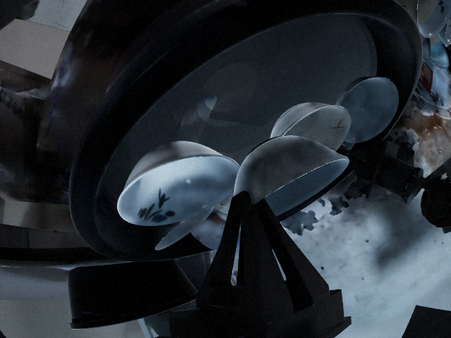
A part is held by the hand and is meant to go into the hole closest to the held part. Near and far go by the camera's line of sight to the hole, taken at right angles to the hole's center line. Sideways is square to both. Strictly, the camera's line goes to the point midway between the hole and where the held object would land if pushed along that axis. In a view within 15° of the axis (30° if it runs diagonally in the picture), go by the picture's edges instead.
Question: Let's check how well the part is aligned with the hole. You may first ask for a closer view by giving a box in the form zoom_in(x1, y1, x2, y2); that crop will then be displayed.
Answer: zoom_in(120, 0, 370, 250)
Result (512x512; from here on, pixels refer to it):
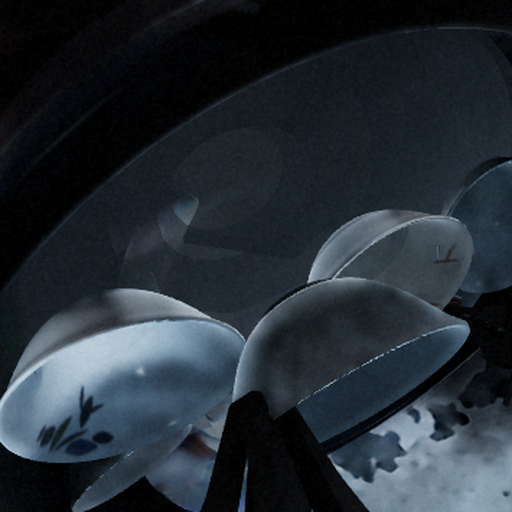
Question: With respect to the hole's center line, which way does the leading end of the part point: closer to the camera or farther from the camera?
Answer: closer
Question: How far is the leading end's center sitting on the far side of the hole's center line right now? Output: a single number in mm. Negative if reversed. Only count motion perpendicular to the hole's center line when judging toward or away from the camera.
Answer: +8.2
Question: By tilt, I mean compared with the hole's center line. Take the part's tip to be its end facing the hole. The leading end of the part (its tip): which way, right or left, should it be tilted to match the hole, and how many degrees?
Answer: Left, 2°
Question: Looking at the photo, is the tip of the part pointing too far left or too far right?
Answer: It's pointing too far right.
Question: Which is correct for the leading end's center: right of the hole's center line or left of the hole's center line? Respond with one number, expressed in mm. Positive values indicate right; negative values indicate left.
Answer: -6.3
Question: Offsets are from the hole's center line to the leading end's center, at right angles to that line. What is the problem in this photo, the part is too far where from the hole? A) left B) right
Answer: A
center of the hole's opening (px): (239, 198)
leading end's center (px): (301, 311)
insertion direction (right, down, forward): [-0.40, -0.79, 0.46]
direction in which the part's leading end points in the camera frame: [-0.38, -0.82, 0.43]
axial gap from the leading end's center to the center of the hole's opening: 67.5 mm
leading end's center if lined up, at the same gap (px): (308, 296)
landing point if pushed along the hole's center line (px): (235, 214)
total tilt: 3°
